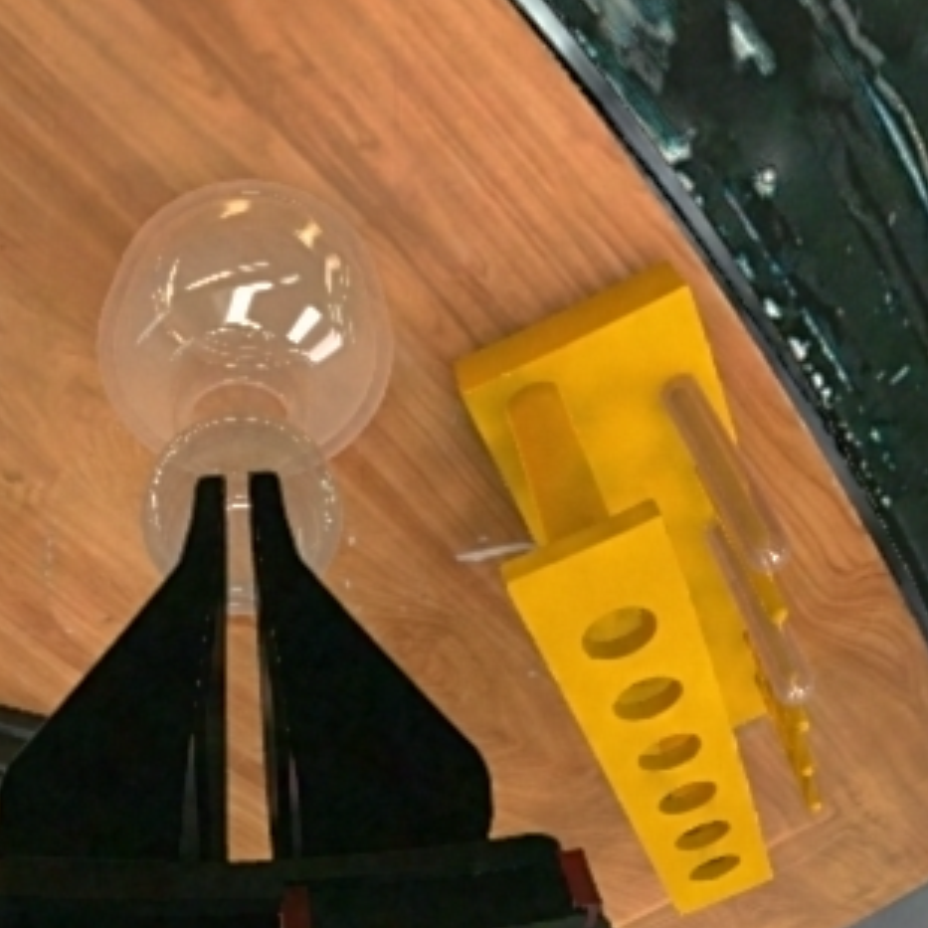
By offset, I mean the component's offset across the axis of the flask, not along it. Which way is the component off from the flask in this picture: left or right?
right
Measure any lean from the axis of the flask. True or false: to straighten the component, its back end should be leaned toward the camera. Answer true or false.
false
